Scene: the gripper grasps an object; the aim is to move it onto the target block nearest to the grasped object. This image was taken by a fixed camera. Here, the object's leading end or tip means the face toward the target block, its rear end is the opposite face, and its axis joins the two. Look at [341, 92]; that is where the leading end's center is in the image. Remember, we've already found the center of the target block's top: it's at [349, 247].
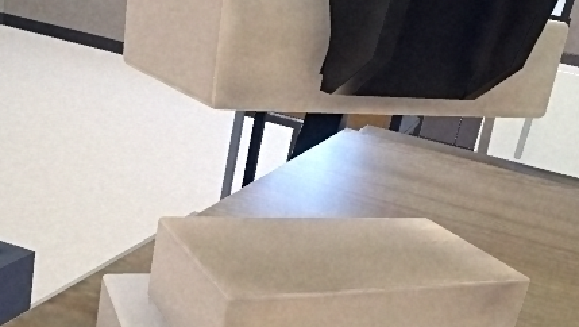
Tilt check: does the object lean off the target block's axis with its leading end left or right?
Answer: right
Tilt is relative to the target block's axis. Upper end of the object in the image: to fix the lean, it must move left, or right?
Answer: right
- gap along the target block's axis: 26.1 mm
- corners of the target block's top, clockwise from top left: [155, 214], [426, 215], [534, 279], [229, 298]
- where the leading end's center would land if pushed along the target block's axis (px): [306, 246]
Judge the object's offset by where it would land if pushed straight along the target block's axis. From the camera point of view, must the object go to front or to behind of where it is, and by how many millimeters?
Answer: To behind, 4.3 mm
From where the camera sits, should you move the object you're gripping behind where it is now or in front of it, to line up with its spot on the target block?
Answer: Behind
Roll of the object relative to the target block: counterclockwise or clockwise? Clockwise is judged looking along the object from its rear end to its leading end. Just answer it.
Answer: counterclockwise
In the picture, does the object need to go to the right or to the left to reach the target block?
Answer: It needs to go to the right.
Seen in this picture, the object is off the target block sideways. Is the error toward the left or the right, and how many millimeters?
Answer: Toward the left, 7.1 mm
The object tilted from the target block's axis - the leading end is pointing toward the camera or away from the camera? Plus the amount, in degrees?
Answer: away, 1°
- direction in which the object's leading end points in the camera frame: [-0.14, 0.93, 0.33]
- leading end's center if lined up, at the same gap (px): [386, 98]
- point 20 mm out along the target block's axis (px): [377, 135]
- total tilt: 3°
